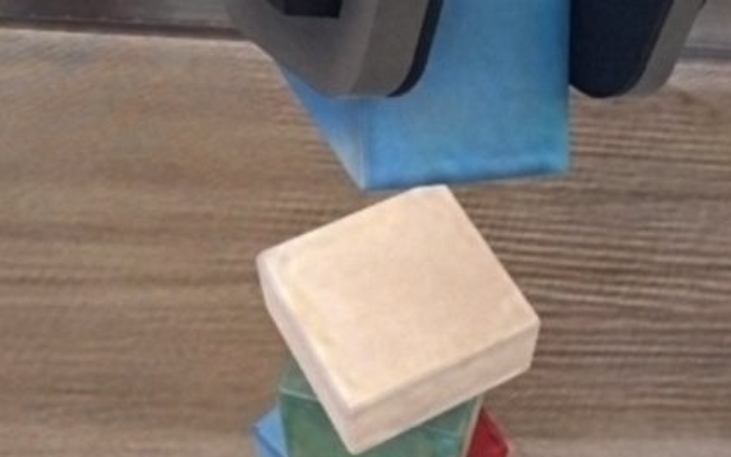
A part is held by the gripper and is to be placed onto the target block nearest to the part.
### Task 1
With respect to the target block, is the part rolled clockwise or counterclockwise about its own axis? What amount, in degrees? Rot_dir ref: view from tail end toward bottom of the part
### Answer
counterclockwise, 2 degrees
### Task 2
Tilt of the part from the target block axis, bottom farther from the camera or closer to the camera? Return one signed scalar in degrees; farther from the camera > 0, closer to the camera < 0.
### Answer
-10
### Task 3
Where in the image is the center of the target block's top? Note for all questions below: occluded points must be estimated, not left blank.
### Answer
x=398, y=284
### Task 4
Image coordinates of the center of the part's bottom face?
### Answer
x=402, y=86
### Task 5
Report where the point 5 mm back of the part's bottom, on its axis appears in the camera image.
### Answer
x=423, y=48
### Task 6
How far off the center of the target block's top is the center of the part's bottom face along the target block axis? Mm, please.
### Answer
36.2 mm
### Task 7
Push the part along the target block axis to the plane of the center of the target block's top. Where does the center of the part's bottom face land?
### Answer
x=398, y=283
